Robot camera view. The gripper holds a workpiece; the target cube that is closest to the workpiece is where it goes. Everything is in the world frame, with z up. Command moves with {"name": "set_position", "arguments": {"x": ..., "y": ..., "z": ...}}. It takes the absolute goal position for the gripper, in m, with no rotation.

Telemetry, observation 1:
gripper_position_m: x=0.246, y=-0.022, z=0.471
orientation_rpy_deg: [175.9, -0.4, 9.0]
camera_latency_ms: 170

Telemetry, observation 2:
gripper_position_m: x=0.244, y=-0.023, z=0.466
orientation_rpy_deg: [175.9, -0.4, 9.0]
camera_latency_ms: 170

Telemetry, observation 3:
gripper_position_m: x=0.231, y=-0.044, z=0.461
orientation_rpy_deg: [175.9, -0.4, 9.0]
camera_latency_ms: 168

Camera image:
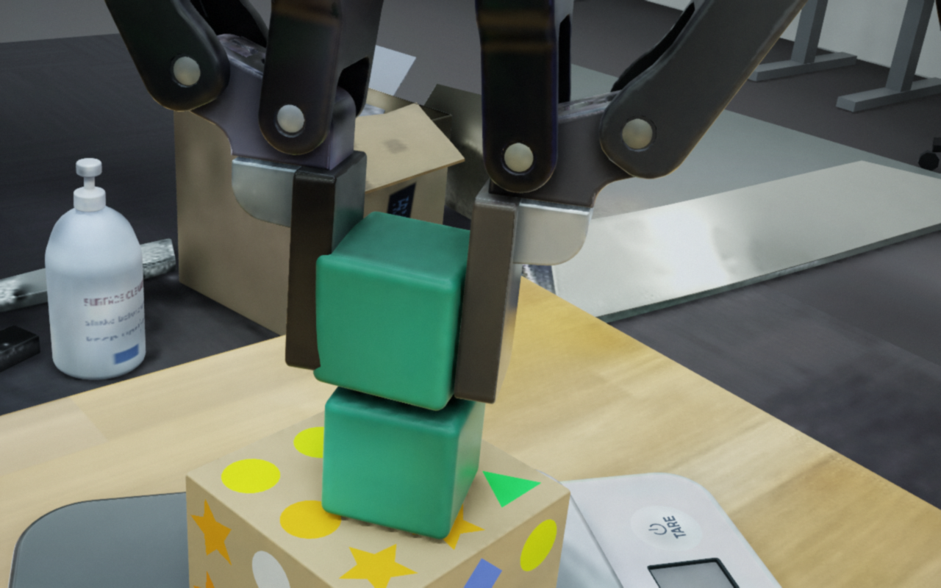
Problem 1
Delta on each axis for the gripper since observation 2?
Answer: x=-0.013, y=-0.021, z=-0.005
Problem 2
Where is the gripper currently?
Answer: x=0.231, y=-0.044, z=0.461
